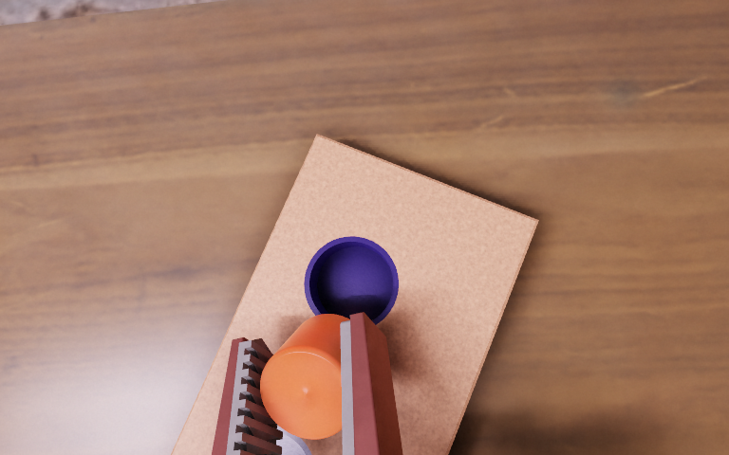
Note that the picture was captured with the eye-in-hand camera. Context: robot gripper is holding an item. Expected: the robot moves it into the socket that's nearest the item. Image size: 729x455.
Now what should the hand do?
Swing the item's back end 9 deg to the right and 18 deg toward the top of the picture, pivoting on its leading end. Shift the item 5 mm to the right and 23 mm toward the top of the picture. Then guide it straight in.
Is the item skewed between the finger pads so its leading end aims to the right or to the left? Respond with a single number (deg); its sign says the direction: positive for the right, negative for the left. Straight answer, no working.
0
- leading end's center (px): [332, 355]
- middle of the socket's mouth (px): [351, 283]
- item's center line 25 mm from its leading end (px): [304, 395]
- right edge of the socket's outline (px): [393, 283]
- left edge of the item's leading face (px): [291, 351]
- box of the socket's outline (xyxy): [309, 241, 393, 326]
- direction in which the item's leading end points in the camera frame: [0.22, -0.17, 0.96]
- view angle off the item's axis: 30 deg
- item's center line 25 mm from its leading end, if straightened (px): [318, 365]
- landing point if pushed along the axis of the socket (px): [334, 353]
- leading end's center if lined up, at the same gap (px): [349, 282]
